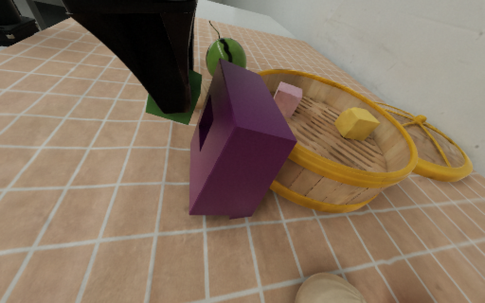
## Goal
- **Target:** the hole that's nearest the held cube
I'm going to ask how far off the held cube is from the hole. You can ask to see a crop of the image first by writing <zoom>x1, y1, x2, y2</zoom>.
<zoom>120, 40, 280, 200</zoom>
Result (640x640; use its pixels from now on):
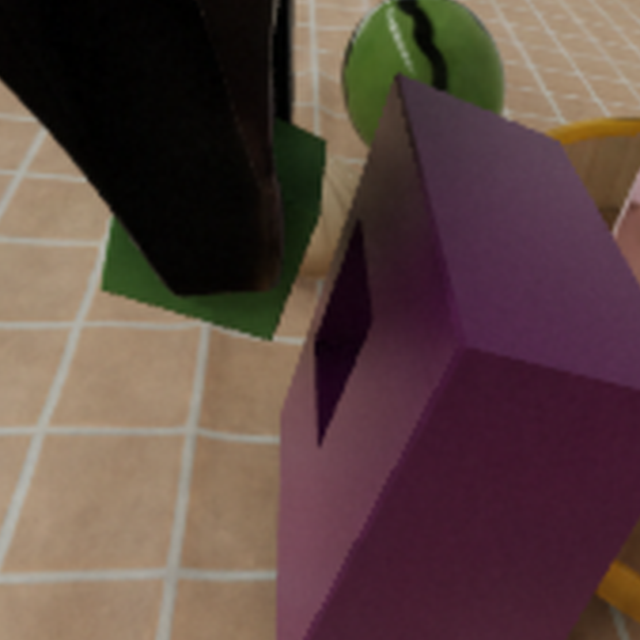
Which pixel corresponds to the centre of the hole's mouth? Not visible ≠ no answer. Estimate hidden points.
(338, 332)
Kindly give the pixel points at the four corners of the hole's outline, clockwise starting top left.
(360, 209), (373, 320), (317, 456), (314, 340)
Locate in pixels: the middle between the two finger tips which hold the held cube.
(244, 232)
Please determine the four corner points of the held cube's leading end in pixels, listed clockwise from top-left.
(328, 137), (321, 214), (271, 345), (284, 259)
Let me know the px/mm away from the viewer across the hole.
1.1
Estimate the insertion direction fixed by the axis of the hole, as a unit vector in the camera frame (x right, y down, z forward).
[0.89, 0.16, 0.43]
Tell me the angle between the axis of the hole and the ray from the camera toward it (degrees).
78
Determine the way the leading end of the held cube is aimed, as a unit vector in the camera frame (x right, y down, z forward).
[0.87, 0.25, 0.42]
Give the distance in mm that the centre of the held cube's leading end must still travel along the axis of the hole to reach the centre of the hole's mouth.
8.4 mm
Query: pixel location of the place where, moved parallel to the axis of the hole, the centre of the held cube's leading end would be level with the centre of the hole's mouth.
(338, 251)
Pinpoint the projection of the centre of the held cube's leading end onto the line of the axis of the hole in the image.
(297, 322)
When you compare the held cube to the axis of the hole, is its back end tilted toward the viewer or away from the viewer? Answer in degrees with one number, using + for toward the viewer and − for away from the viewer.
-2
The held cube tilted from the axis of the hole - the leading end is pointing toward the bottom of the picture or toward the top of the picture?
Down
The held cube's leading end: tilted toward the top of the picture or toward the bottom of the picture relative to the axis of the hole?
Down
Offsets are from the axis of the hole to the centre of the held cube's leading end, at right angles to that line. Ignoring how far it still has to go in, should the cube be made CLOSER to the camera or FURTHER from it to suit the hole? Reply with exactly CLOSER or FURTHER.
CLOSER
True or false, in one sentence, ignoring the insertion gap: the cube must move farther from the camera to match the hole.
False, it must not move farther from the camera.
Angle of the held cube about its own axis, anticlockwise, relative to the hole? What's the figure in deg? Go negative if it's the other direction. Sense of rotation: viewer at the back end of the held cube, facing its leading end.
0
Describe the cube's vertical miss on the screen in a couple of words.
Too far up
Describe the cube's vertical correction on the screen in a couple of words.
Move it down
